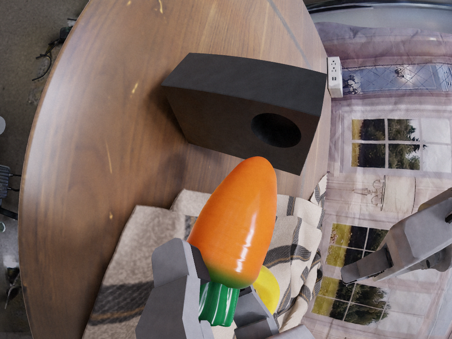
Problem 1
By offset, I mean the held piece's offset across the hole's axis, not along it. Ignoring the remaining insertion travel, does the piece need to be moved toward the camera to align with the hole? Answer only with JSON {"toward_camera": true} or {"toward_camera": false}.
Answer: {"toward_camera": true}

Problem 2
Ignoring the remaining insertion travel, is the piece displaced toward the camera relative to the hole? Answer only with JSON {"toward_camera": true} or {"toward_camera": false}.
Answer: {"toward_camera": false}

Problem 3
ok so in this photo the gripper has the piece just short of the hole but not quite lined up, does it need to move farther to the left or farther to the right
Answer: farther to the right

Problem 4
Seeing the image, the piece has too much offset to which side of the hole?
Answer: The left

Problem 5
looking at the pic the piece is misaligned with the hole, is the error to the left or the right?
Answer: to the left
